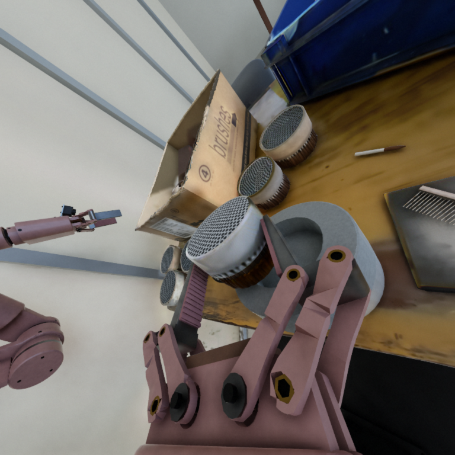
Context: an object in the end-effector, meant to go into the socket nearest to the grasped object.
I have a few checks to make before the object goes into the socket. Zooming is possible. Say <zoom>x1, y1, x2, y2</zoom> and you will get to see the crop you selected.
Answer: <zoom>180, 160, 400, 380</zoom>
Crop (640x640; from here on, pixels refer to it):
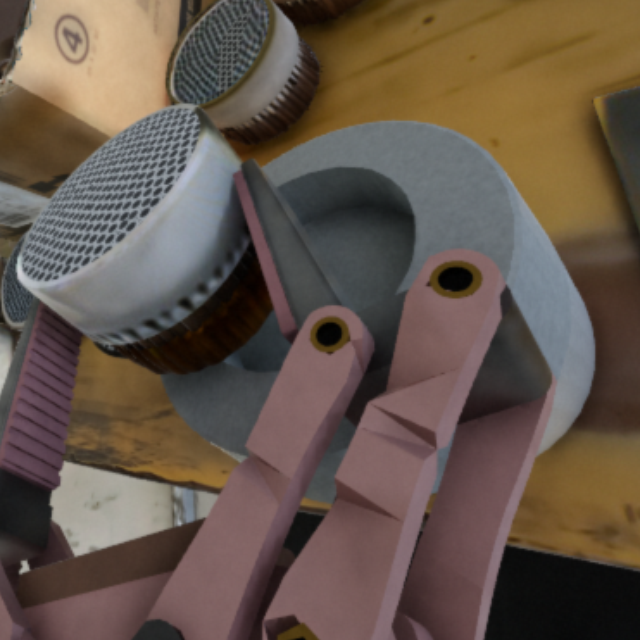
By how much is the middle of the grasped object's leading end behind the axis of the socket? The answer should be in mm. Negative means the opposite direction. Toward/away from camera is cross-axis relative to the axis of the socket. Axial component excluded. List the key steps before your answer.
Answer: Leading end at [200, 285], socket at [287, 257]
Gap along the axis ≈ 4.8 mm
Pushed straight in, it lands at [208, 291]
Its miss has a component of 35.8 px away from the viewer
Scale that way ≈ 1.7 px/mm
Offset = 35.8 / 1.7 = 21.1 mm
Answer: 21.1
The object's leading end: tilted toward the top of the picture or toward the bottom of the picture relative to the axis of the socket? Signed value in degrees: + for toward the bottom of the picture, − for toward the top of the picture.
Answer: 5
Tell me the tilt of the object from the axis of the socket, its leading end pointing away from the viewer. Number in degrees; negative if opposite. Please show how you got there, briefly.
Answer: Leading end at [200, 285]
50 mm back along its center line: [116, 199]
If it were straight, that would be at [105, 206]
The difference has a component of 3.2 px toward the viewer
At about 0.9 px/mm, that's 3.2 / 0.9 = 3.6 mm
Its rear end leans asin(3.6 / 50) = 4° that way, so its leading end points away from the viewer
Answer: 4
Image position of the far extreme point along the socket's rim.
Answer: [234, 222]
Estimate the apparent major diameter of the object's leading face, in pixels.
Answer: 196
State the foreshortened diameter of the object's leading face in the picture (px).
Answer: 125
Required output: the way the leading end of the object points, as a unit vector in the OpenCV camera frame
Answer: [0.63, 0.67, 0.40]
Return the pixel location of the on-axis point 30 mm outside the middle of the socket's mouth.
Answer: [232, 204]
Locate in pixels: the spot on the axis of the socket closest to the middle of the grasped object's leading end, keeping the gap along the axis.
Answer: [279, 249]
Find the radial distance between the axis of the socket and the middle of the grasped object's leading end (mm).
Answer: 35.6
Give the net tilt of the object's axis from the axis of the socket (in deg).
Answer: 7
